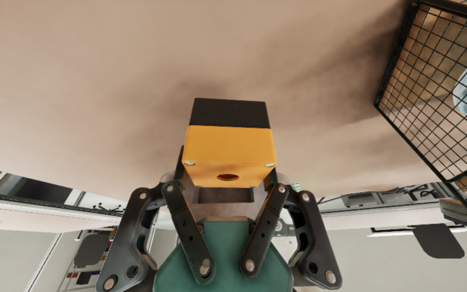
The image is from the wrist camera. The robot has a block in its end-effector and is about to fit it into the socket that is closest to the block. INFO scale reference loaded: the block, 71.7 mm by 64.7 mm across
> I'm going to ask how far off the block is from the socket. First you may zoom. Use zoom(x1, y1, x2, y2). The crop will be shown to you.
zoom(170, 100, 320, 250)
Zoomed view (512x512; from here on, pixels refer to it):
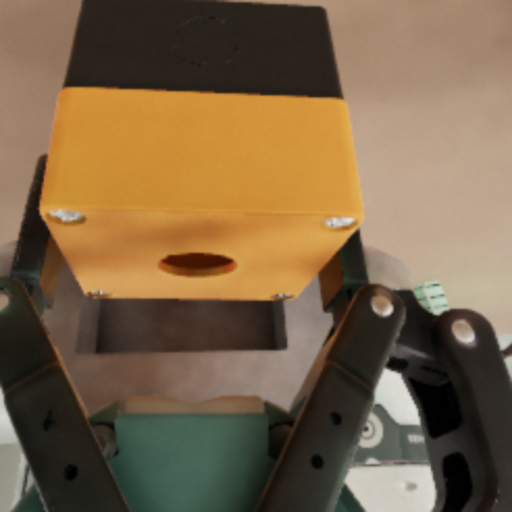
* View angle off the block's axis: 23.2°
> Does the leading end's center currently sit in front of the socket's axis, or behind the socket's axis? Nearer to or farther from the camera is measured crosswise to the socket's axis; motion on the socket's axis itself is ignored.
Behind
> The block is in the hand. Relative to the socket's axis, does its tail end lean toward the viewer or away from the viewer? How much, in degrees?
6.5° toward
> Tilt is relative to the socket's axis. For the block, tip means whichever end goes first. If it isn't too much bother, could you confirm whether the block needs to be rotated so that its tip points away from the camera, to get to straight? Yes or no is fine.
No
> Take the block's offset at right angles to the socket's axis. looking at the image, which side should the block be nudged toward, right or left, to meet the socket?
left
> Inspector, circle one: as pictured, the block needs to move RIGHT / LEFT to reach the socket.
Left
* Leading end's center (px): (193, 213)
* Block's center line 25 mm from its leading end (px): (196, 183)
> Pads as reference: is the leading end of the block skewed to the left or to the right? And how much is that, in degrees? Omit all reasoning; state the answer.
0.5° left
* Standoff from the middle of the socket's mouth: 24 mm
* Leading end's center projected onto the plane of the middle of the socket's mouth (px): (195, 241)
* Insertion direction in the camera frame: [-0.01, 0.58, 0.81]
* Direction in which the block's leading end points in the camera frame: [-0.08, 0.49, 0.87]
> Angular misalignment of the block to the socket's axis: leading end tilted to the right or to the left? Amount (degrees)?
3.7° left
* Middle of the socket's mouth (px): (183, 261)
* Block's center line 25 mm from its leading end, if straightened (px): (191, 176)
